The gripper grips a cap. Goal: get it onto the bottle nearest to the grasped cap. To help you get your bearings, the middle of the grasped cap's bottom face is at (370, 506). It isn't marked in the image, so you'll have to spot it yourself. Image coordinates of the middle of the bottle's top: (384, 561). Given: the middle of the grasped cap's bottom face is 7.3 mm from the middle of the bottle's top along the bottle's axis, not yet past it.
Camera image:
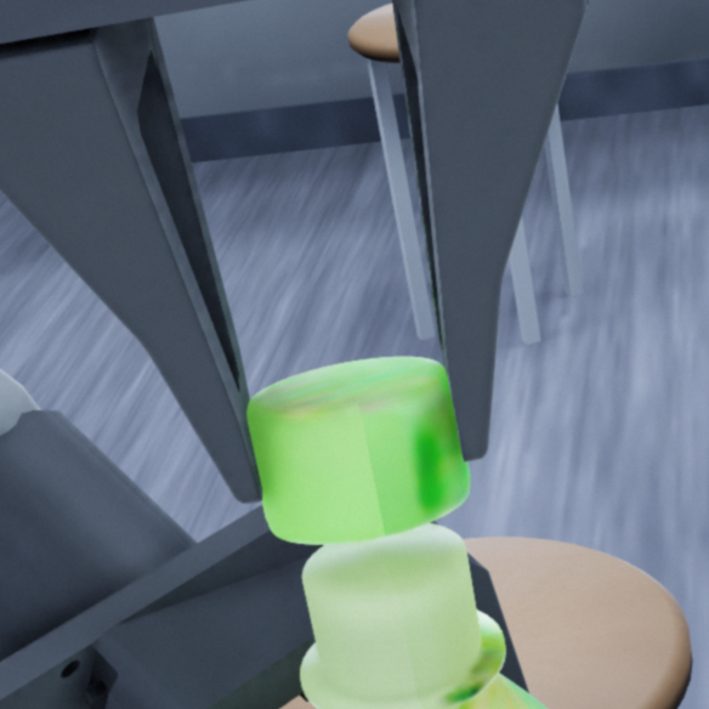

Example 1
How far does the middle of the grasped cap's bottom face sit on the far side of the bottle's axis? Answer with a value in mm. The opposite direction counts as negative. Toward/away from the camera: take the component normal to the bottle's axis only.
3.7

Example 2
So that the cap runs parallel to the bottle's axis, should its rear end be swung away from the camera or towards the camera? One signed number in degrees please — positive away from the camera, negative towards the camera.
-9.8

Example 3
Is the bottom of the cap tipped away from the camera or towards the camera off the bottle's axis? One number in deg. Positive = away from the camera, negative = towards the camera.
-9.8

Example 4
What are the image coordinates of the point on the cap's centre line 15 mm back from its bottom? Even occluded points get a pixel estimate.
(350, 408)

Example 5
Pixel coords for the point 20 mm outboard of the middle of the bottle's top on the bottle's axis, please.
(359, 439)

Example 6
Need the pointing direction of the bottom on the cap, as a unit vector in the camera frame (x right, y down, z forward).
[0.16, 0.94, 0.30]

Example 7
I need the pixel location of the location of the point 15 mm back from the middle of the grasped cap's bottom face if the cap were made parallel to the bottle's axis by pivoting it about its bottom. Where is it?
(351, 414)

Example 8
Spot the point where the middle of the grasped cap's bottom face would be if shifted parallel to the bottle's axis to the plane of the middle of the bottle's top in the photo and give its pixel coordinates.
(379, 549)
